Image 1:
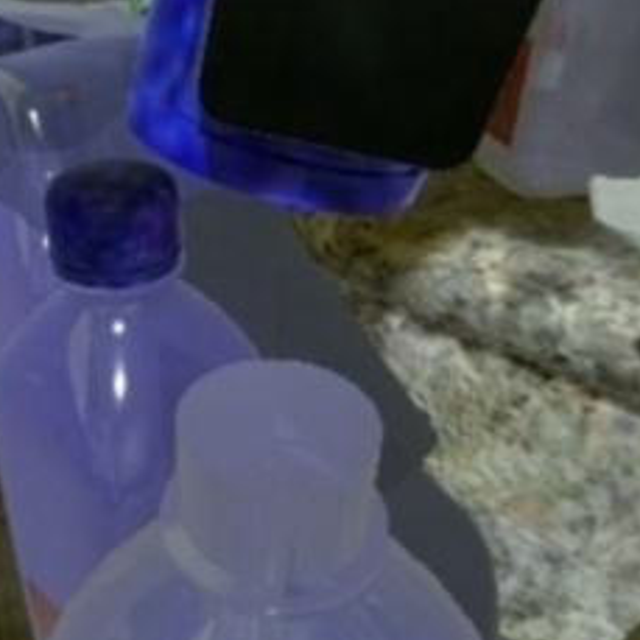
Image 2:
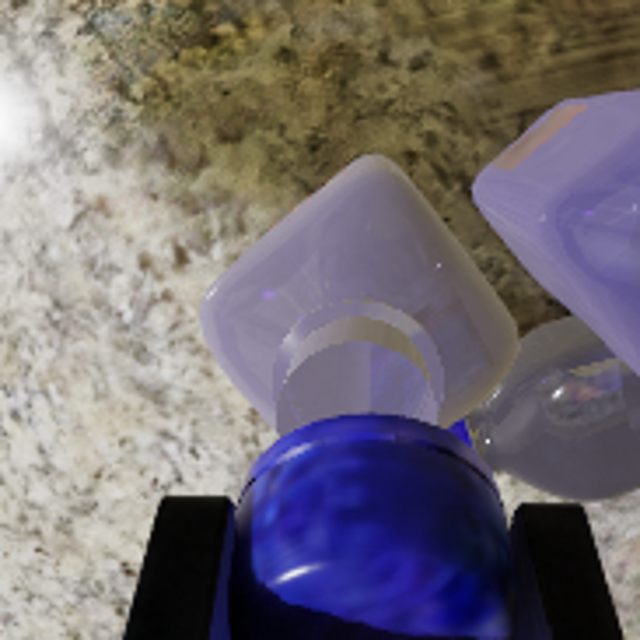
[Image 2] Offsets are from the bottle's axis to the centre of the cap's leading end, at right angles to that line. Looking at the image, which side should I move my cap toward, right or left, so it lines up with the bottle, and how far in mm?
Left, 1.6 mm
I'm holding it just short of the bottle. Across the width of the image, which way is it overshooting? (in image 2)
To the right.
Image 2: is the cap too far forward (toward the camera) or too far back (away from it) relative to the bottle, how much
too far forward, 1.9 mm
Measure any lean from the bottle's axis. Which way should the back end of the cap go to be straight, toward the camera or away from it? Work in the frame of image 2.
Toward the camera, by 15°.
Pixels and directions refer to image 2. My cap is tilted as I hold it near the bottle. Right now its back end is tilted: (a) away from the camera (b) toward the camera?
a
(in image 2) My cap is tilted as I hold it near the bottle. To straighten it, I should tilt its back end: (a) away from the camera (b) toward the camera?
b
